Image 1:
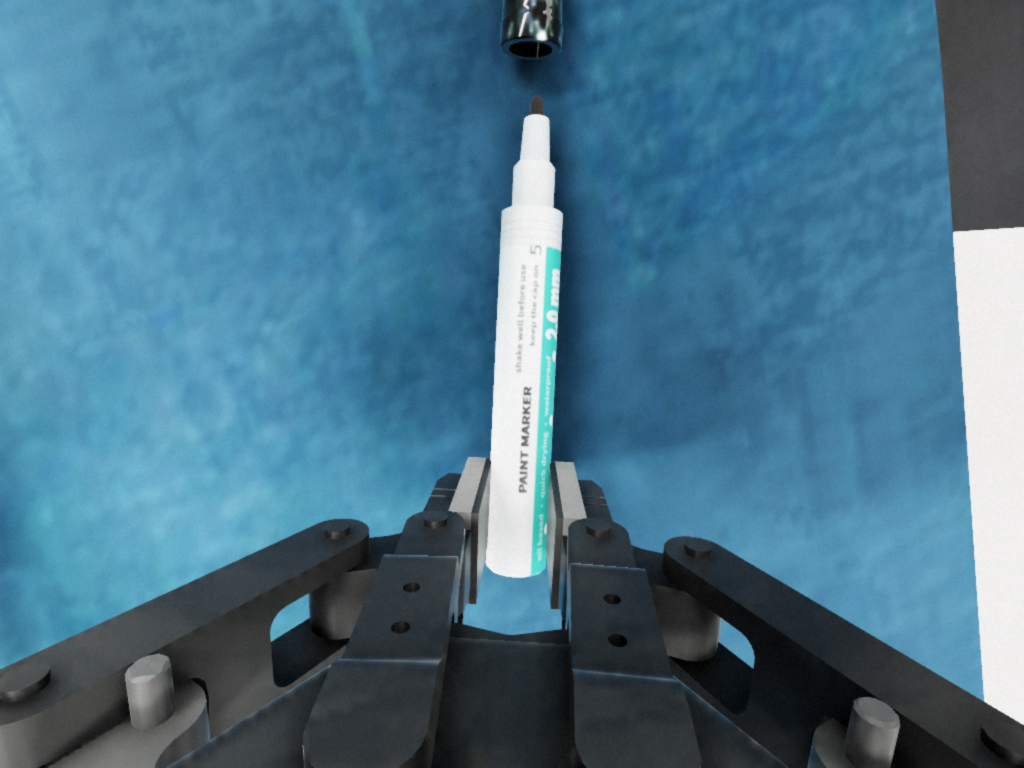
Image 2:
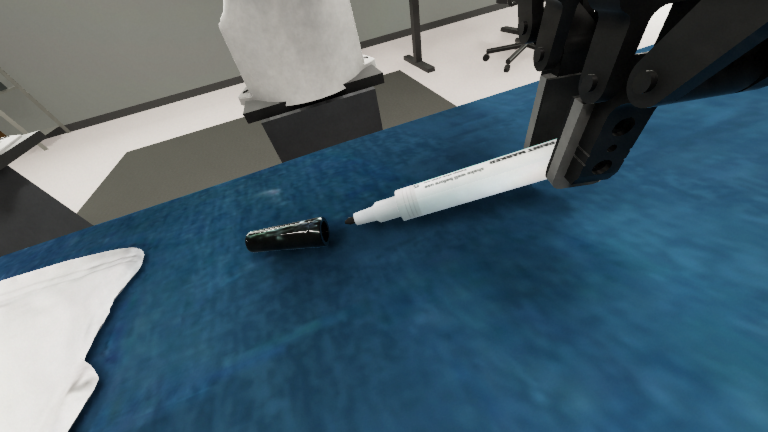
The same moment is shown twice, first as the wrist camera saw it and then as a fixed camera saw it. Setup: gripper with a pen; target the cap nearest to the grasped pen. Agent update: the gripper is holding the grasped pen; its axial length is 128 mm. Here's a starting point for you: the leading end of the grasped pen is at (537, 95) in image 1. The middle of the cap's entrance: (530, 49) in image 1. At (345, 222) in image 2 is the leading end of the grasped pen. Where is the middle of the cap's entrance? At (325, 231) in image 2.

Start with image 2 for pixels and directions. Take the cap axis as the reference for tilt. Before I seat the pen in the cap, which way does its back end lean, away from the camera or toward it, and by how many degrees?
Toward the camera, by 8 degrees.

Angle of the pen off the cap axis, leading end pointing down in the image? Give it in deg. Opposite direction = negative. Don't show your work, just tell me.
8
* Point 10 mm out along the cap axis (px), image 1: (528, 90)
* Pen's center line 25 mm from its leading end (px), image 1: (533, 189)
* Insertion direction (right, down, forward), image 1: [0.04, -0.98, -0.22]
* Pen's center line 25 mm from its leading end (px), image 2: (388, 209)
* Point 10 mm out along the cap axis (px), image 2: (342, 228)
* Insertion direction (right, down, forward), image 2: [-0.98, 0.15, 0.09]
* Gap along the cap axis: 12 mm
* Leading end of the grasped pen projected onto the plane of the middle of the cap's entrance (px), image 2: (324, 225)
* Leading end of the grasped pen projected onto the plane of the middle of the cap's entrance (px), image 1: (540, 47)
